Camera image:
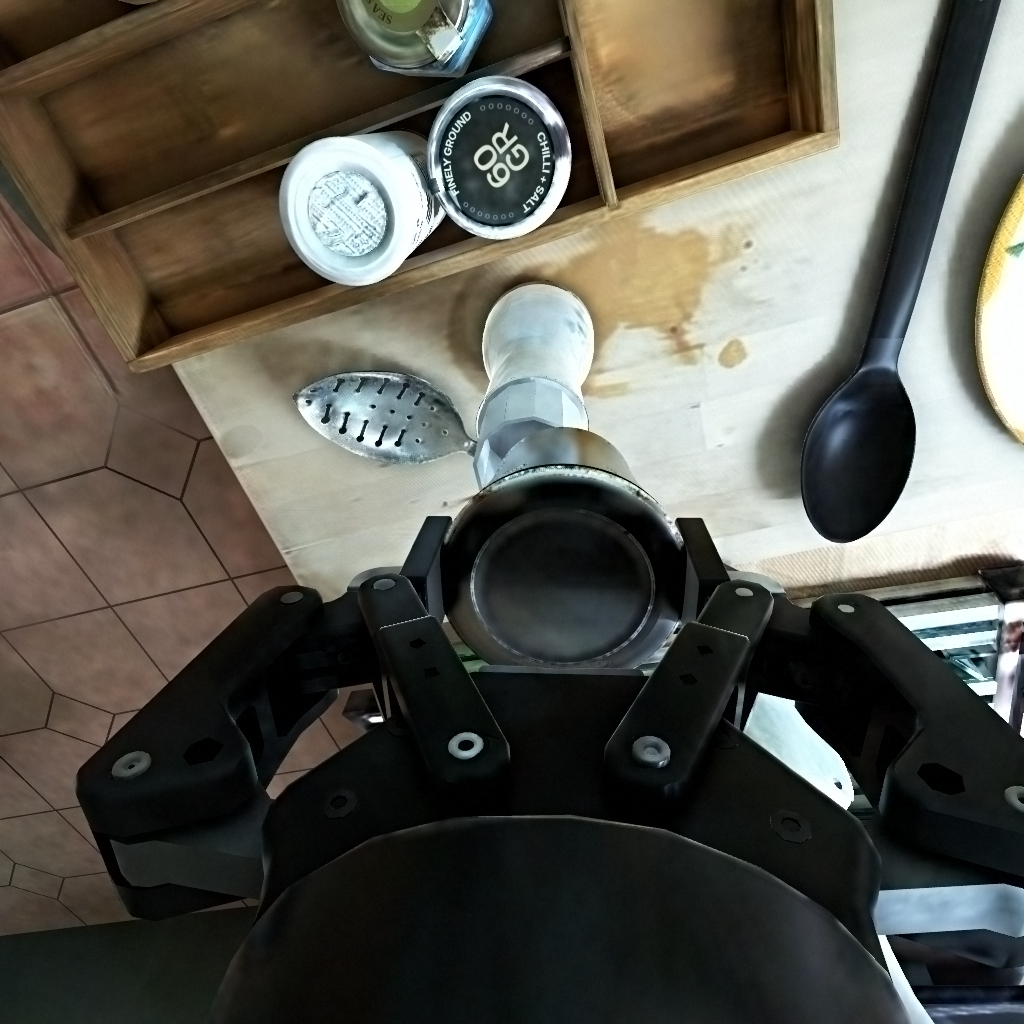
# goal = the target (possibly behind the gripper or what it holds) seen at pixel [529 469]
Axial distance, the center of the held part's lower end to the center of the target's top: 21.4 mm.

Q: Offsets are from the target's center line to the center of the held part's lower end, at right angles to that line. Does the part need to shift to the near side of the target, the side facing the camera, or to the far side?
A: far
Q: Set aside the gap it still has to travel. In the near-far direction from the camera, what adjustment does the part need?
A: Move it farther from the camera.
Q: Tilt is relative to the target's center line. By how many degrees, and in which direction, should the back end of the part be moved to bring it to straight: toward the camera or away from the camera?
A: 6°, away from the camera
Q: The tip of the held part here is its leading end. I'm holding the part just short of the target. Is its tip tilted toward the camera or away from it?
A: Away from the camera.
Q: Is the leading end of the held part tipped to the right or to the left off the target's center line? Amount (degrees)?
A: right, 1°
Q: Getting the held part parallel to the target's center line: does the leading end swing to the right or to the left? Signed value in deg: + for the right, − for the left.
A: -1
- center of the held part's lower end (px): [563, 494]
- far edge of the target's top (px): [529, 517]
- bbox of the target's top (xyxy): [474, 416, 585, 516]
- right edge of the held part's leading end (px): [634, 495]
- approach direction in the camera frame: [0.05, -0.52, 0.85]
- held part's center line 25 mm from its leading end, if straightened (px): [564, 534]
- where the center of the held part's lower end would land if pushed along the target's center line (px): [562, 465]
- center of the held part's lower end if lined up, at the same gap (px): [527, 498]
